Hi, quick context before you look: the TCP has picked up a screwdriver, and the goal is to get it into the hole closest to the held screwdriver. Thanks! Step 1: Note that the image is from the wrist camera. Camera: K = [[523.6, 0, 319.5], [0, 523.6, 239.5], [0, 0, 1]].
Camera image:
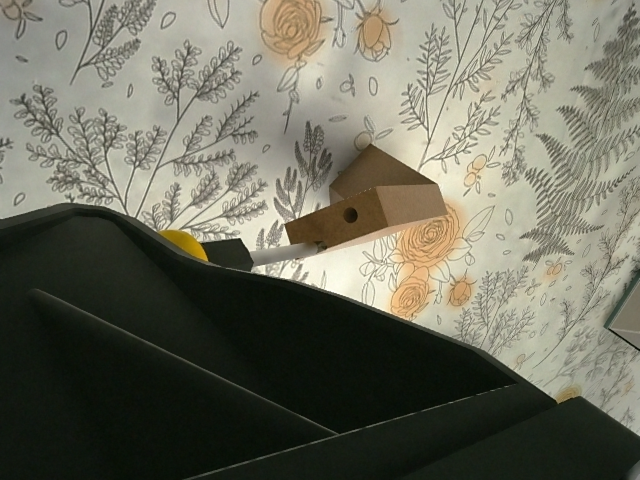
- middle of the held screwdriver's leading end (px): (326, 245)
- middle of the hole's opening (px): (350, 215)
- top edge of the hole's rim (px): (348, 207)
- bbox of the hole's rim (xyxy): [343, 207, 357, 223]
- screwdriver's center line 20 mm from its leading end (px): (291, 252)
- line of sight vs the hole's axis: 27.0°
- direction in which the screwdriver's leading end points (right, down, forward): [0.49, -0.08, 0.87]
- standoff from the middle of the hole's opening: 3.2 mm
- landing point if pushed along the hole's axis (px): (331, 244)
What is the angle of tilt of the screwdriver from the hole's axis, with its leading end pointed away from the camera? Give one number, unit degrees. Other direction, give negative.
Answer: 0.7
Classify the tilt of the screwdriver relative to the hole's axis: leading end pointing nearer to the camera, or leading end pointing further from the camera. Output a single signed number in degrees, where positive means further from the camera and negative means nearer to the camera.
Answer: 0.7
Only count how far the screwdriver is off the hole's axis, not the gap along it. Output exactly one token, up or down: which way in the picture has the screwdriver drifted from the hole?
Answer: down
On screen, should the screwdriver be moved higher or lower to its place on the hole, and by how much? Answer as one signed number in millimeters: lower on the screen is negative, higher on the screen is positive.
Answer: +7.9 mm
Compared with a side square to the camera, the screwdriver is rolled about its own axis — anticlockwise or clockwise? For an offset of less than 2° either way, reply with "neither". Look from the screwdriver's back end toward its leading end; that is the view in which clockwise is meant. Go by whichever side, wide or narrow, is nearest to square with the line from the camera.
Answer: anticlockwise
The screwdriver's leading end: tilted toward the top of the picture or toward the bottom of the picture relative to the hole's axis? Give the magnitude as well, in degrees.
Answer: 1.4° down
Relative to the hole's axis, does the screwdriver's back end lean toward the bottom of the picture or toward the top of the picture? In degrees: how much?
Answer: 1.4° up
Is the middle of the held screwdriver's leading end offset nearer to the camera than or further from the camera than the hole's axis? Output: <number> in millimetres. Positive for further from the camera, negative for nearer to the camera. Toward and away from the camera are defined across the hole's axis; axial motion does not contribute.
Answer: 8.7
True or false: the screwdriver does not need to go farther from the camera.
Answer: True
